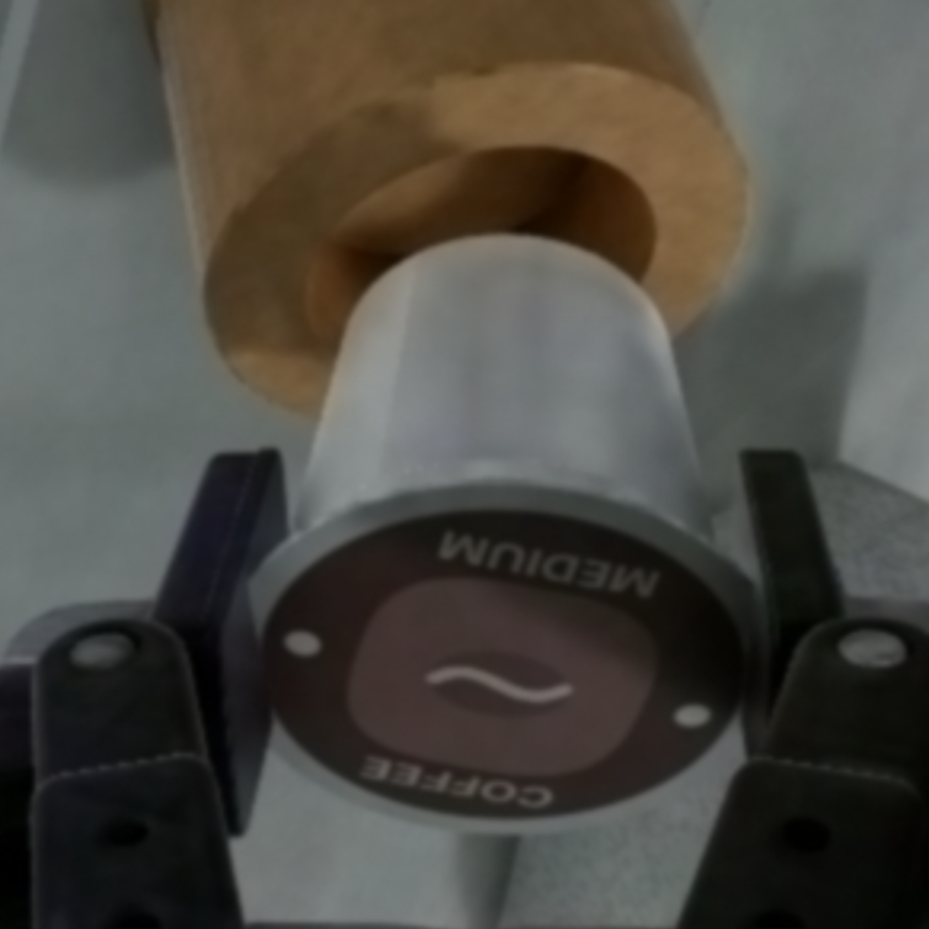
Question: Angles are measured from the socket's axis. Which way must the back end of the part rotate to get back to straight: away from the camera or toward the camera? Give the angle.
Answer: Away from the camera, 15°
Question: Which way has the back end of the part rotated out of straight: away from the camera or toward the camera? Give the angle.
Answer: Toward the camera, 15°
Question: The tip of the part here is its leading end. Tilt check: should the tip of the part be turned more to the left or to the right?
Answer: left
